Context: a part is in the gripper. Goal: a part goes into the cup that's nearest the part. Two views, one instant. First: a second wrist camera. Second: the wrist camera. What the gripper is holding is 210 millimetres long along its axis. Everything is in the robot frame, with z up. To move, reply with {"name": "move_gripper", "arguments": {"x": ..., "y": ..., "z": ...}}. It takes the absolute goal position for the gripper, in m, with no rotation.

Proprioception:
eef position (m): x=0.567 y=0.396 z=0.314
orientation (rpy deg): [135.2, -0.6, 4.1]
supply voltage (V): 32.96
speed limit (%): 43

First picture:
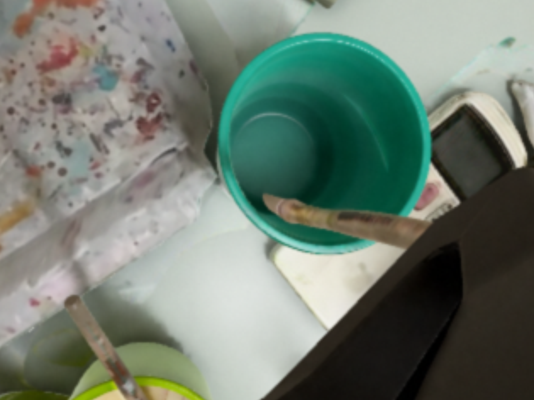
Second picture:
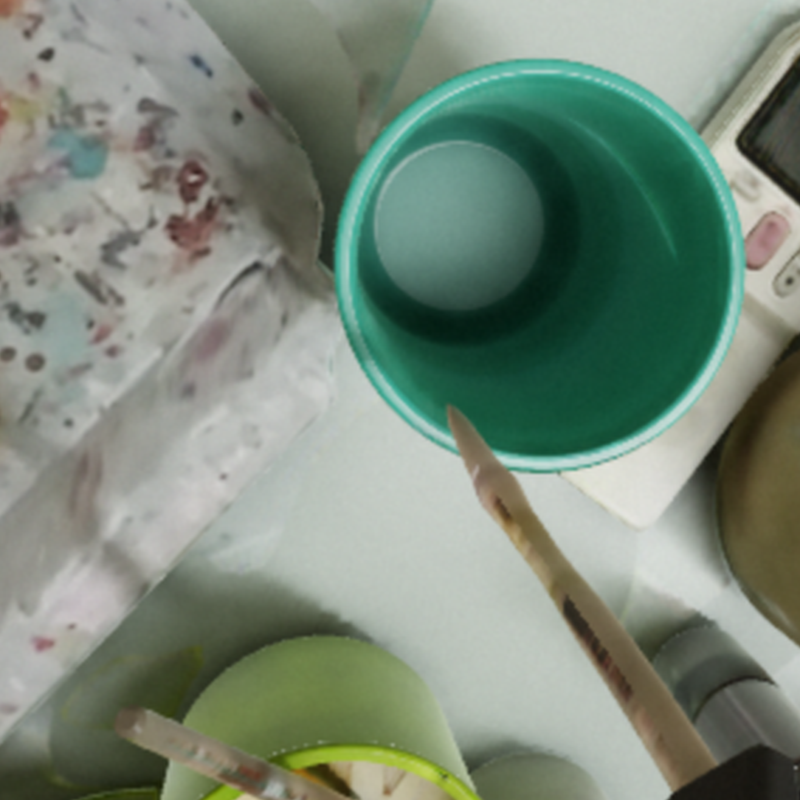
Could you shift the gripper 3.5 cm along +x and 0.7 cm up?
{"name": "move_gripper", "arguments": {"x": 0.602, "y": 0.396, "z": 0.321}}
